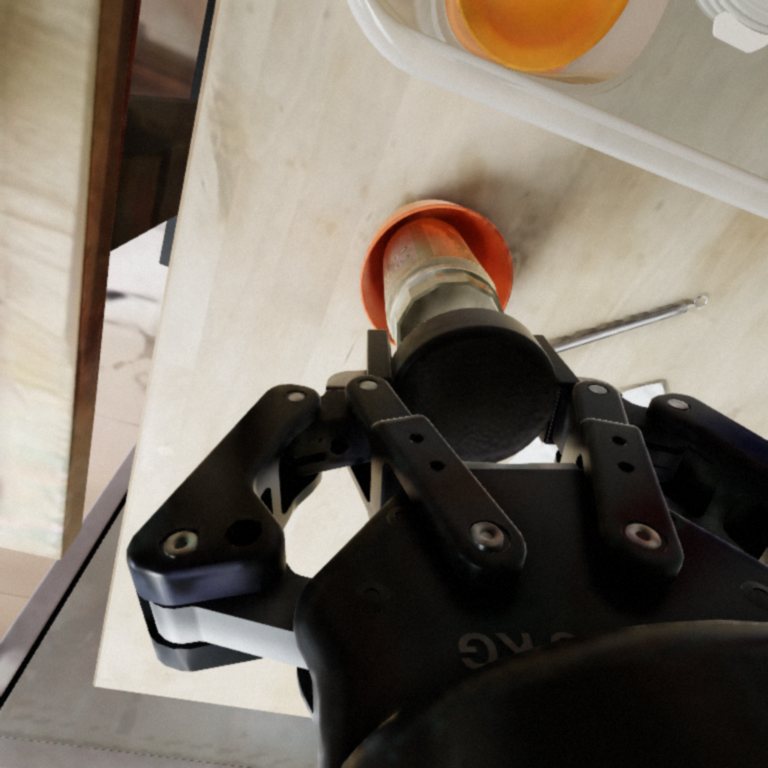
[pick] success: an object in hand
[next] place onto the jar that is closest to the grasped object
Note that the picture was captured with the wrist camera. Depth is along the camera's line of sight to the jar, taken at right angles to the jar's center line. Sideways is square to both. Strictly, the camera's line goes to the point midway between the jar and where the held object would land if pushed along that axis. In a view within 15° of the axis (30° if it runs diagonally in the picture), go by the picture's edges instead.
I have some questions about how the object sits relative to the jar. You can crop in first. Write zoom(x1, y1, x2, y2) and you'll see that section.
zoom(340, 250, 580, 490)
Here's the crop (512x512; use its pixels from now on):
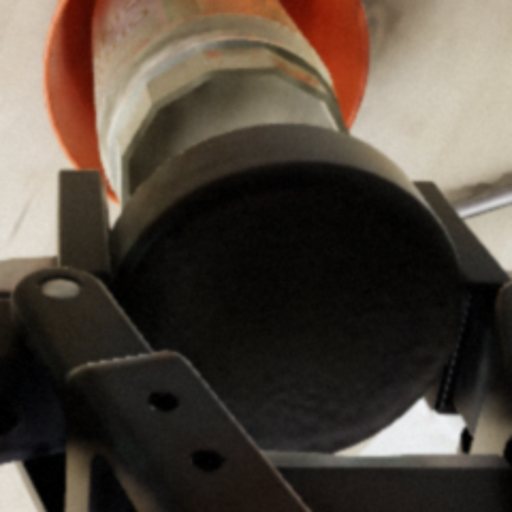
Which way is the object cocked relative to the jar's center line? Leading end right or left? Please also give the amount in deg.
1 deg right
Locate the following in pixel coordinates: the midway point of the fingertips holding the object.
x=237, y=223
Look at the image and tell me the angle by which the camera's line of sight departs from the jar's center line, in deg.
26
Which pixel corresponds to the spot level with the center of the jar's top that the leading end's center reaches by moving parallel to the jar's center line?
x=227, y=177
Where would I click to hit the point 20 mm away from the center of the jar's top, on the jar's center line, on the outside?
x=258, y=232
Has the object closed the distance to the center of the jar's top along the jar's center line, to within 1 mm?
no
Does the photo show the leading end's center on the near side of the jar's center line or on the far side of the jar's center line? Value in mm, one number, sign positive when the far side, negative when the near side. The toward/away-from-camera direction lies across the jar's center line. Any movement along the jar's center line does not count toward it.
-1.5
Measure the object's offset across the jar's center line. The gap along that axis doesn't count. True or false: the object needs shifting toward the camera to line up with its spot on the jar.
False
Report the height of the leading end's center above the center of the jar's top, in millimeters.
35.7
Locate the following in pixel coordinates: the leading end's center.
x=265, y=276
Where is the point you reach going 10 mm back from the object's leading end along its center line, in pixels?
x=278, y=311
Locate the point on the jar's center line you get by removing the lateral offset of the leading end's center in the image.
x=278, y=280
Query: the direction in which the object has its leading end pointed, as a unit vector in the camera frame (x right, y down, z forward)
[-0.03, -0.50, 0.86]
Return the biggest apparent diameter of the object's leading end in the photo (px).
337
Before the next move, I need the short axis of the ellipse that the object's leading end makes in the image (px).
283
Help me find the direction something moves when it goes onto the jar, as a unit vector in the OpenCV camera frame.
[-0.04, -0.50, 0.87]
